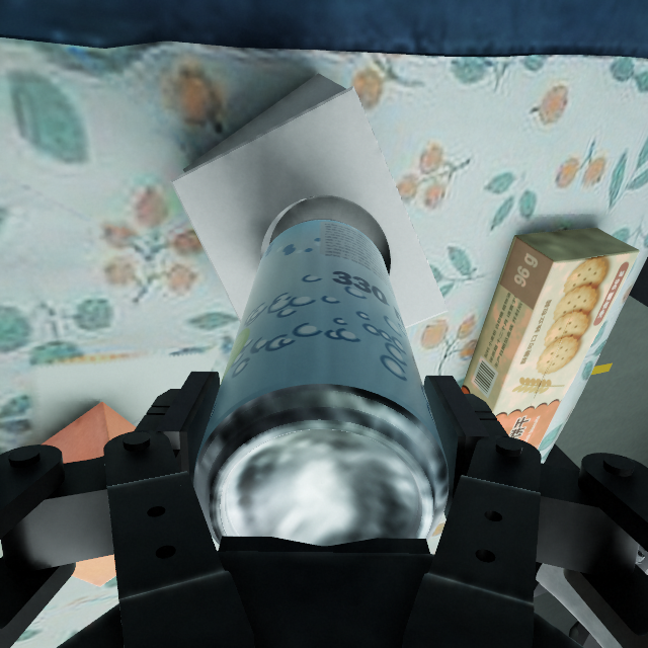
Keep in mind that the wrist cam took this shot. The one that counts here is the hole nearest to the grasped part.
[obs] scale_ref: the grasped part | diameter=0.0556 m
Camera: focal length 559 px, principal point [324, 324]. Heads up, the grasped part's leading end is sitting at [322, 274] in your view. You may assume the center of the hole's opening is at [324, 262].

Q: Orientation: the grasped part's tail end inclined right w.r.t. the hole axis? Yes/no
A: yes
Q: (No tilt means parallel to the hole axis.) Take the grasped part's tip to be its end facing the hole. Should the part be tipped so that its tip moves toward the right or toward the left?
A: Its tip should move toward the right.
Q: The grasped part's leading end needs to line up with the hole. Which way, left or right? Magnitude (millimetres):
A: left, 0.6 mm
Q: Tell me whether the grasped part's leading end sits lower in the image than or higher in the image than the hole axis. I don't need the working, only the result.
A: lower
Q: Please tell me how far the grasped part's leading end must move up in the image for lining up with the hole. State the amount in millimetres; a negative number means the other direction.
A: 3.6
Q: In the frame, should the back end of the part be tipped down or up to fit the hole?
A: up
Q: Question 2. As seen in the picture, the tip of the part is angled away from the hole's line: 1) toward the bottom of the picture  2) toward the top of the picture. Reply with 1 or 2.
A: 2
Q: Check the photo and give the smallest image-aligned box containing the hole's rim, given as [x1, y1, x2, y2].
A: [260, 195, 390, 326]
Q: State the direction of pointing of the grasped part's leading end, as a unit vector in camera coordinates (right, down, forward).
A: [0.00, -0.42, 0.91]
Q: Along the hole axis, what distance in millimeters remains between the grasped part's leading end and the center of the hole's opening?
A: Hard to tell from nearly end-on: about 0 to 27 mm. A look from the side would settle it.
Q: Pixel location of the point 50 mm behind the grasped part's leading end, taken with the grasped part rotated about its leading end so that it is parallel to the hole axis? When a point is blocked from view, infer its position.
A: [303, 297]
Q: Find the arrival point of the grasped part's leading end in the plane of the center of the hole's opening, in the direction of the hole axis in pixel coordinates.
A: [325, 270]
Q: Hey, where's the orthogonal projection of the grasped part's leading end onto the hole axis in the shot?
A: [320, 266]
